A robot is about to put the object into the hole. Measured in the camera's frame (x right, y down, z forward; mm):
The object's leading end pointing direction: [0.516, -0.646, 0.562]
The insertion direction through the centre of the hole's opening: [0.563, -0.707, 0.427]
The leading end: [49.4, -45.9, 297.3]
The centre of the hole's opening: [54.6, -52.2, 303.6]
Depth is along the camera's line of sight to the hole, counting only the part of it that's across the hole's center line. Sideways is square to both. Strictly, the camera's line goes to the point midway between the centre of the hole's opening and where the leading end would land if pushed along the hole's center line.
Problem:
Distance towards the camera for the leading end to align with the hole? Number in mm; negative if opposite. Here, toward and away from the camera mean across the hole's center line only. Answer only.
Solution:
-2.2
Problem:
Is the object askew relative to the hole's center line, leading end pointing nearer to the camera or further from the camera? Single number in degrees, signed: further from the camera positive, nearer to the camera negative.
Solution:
8.9
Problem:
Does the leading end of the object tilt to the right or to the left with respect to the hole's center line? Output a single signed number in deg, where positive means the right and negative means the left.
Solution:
-0.3
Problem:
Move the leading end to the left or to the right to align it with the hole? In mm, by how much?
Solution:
0.0 mm
